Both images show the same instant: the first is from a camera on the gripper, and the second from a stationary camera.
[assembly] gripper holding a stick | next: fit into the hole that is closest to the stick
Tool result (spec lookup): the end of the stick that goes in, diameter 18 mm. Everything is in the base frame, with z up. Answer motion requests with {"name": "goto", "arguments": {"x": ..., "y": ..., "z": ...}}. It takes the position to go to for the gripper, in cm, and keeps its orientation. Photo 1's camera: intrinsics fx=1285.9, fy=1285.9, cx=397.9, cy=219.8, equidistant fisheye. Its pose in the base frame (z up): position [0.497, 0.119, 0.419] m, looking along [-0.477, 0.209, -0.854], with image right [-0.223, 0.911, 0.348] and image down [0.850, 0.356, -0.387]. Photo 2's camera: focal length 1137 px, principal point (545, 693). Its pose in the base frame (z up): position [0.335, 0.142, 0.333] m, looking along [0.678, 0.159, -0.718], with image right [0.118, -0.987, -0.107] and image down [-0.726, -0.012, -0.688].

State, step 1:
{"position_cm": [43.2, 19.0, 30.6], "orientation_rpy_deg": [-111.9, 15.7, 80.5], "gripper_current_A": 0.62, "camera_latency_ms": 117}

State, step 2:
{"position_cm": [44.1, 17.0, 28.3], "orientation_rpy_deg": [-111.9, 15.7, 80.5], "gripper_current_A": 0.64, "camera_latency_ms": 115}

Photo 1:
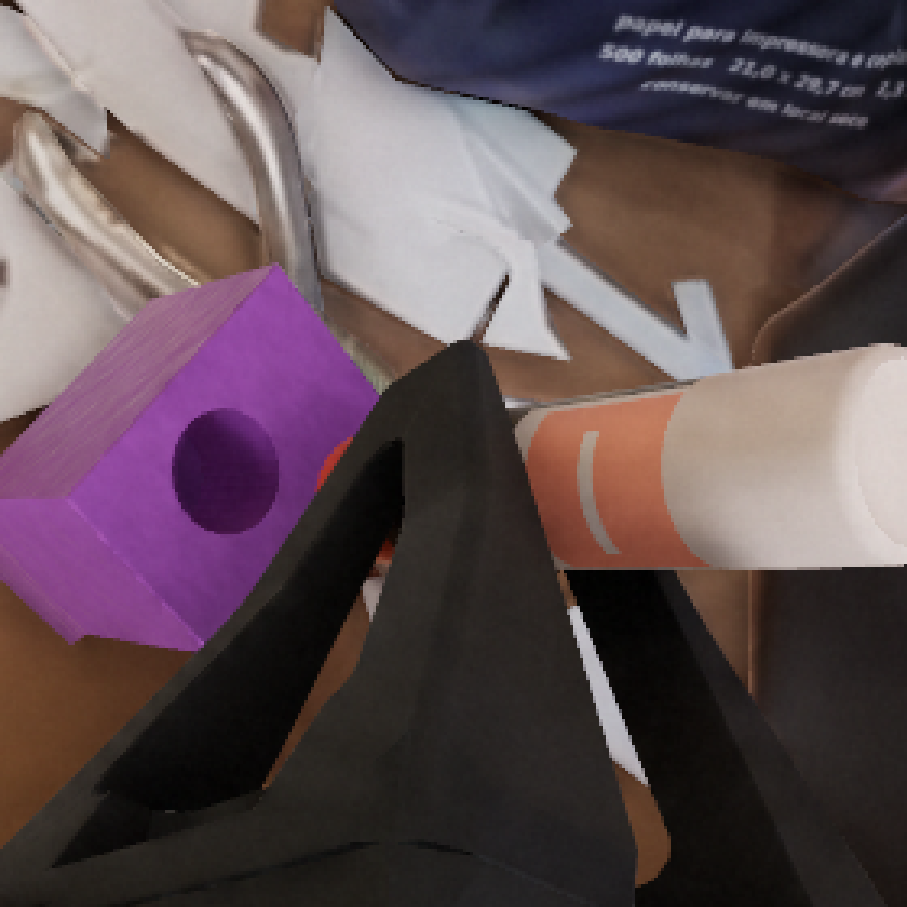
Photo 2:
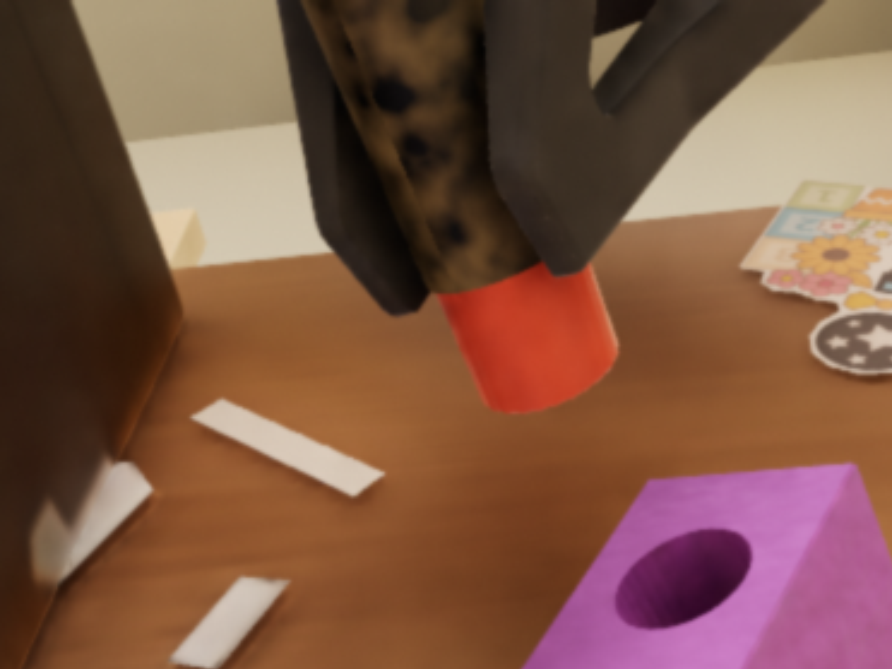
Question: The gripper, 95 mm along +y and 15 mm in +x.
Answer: {"name": "goto", "arguments": {"x": 45.6, "y": 26.5, "z": 28.3}}
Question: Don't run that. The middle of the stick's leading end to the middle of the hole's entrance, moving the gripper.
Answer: {"name": "goto", "arguments": {"x": 43.6, "y": 15.5, "z": 25.7}}
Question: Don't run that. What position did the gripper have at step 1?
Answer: [43.2, 19.0, 30.6]
